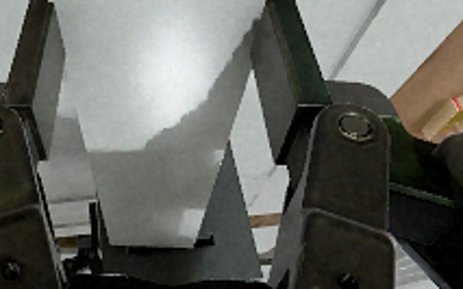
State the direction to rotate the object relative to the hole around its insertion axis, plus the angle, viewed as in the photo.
counterclockwise, 8°
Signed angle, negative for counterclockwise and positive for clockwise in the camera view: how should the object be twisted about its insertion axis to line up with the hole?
-8°
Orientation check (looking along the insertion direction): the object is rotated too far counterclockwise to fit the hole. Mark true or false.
False
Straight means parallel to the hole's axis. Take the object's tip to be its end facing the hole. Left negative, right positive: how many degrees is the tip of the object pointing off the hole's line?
-2°
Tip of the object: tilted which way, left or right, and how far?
2° to the left
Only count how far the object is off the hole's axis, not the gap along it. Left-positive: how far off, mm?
12.1 mm
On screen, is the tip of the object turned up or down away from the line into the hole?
down
